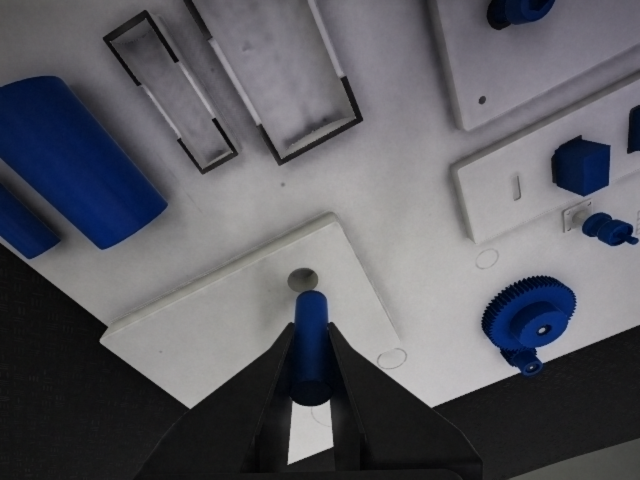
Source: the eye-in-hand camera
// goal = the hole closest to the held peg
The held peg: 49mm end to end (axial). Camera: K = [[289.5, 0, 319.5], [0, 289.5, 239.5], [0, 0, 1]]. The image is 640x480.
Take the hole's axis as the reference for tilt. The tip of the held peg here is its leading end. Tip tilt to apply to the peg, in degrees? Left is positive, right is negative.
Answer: +5°
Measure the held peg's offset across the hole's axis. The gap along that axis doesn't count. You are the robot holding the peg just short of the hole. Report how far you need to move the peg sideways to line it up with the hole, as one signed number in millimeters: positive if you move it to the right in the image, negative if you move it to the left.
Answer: -3.1 mm
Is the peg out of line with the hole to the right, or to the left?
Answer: right
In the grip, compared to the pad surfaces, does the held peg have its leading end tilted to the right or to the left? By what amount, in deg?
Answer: 0°
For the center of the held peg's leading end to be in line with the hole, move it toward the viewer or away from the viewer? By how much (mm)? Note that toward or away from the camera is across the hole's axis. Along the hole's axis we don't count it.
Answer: Toward, 2.6 mm
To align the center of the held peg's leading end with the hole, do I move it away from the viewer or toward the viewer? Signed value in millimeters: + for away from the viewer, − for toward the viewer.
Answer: -2.6
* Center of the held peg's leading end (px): (311, 302)
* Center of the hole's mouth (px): (303, 280)
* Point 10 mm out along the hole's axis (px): (304, 292)
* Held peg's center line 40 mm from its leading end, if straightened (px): (321, 370)
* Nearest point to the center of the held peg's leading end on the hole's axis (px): (305, 299)
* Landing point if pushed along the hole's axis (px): (309, 283)
